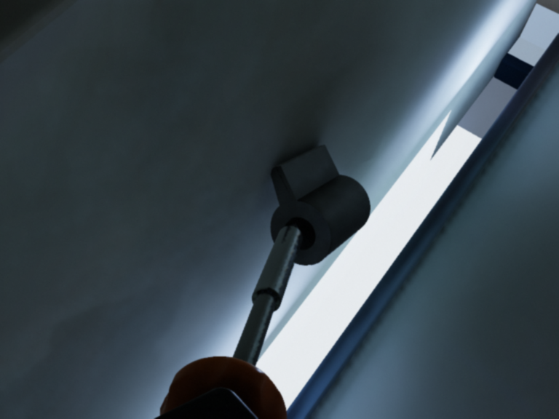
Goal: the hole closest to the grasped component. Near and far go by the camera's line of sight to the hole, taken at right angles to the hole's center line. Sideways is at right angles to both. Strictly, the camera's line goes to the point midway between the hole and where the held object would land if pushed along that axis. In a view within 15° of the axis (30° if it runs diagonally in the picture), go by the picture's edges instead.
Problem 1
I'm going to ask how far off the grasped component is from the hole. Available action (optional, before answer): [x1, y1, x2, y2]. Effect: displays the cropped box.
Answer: [210, 160, 340, 290]
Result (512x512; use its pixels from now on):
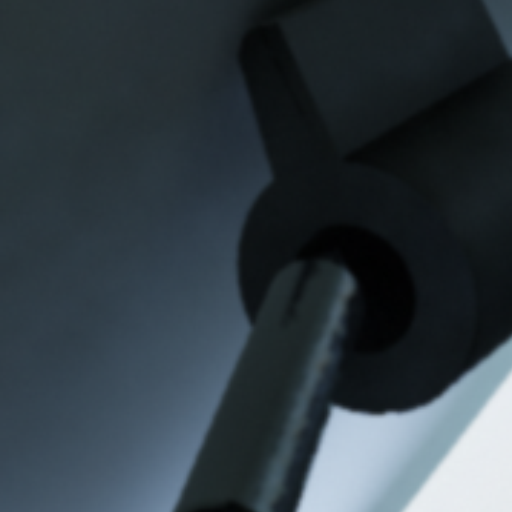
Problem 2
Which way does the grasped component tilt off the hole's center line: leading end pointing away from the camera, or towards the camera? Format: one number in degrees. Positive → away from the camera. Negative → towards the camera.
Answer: 13
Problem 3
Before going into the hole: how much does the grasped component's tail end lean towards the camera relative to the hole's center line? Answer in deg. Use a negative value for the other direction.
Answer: 13
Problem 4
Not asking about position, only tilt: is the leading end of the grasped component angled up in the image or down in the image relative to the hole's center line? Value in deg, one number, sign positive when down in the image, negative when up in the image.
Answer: -15
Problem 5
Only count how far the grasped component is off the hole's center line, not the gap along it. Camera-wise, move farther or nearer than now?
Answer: Farther
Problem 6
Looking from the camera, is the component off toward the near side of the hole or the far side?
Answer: Near side
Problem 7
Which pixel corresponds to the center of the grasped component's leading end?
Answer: (335, 254)
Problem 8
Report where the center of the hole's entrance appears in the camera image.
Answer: (353, 289)
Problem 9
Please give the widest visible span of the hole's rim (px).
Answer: 138
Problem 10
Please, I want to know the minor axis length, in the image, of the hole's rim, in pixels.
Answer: 113
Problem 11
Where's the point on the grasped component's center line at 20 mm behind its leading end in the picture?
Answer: (303, 343)
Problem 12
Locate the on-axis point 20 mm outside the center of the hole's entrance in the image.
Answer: (255, 357)
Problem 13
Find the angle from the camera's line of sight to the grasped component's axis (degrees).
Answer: 26
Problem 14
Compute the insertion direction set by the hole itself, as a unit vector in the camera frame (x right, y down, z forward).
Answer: [0.49, -0.29, 0.82]
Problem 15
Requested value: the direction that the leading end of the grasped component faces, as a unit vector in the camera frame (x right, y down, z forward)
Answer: [0.17, -0.39, 0.90]
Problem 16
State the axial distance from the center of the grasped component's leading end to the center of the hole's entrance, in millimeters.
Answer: 3
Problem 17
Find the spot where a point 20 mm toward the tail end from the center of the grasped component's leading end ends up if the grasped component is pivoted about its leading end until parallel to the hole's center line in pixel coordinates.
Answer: (234, 320)
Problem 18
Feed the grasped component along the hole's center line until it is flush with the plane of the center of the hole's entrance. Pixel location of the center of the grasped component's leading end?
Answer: (351, 243)
